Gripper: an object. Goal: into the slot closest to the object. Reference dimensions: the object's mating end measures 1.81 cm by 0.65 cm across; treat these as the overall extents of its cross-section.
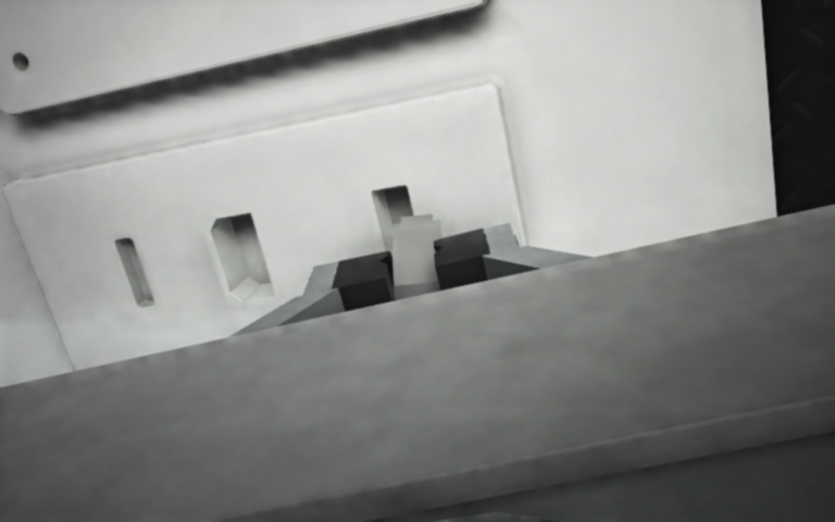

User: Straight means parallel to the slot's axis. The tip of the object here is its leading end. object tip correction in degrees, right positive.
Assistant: 11
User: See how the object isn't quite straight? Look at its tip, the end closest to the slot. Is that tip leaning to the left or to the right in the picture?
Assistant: Left
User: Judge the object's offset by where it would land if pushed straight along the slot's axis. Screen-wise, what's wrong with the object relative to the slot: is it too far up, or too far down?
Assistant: It's too far down on the screen.
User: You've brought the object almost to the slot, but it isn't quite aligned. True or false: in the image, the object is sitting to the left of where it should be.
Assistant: False
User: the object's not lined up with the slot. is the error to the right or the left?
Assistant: to the right
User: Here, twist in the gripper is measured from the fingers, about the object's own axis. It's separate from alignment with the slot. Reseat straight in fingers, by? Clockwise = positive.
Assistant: -8°
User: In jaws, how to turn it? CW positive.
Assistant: -8°
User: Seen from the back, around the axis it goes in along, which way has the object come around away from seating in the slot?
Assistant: Clockwise
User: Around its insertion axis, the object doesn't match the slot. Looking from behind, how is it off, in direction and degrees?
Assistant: Clockwise by 7°
